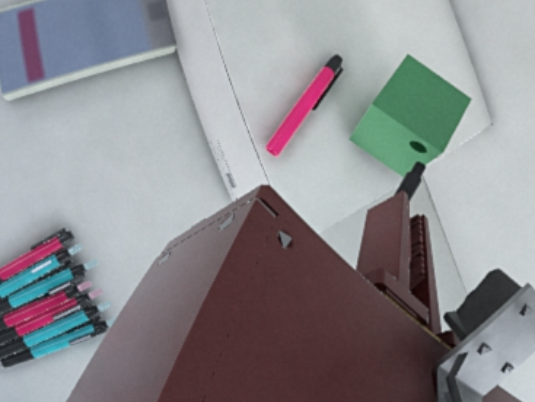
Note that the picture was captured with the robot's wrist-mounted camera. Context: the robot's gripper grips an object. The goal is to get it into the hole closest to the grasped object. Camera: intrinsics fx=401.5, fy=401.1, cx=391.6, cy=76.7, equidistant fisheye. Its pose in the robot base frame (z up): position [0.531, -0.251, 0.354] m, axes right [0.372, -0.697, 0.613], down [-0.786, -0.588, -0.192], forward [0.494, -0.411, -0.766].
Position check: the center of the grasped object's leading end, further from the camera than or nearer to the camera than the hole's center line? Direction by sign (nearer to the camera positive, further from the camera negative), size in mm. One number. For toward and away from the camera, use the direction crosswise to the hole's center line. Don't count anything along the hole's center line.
-0.3
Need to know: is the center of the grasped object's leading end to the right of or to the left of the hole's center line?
right
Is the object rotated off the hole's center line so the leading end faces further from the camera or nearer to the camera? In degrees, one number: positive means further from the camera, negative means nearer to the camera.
+8
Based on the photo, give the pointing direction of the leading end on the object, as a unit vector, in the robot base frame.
[0.97, -0.24, -0.11]
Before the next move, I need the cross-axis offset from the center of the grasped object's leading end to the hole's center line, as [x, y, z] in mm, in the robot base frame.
[0.9, 5.4, -3.4]
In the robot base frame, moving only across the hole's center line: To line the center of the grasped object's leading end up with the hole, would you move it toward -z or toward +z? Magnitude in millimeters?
-z, 3.4 mm
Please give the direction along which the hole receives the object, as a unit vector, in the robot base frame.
[0.99, -0.17, 0.00]
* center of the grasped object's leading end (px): (420, 165)
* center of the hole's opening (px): (418, 147)
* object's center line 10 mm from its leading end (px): (412, 179)
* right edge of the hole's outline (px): (426, 152)
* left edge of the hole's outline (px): (409, 142)
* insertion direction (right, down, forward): [0.48, -0.68, 0.56]
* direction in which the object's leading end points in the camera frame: [0.46, -0.60, 0.66]
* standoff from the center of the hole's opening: 9.2 mm
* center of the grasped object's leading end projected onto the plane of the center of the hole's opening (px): (427, 152)
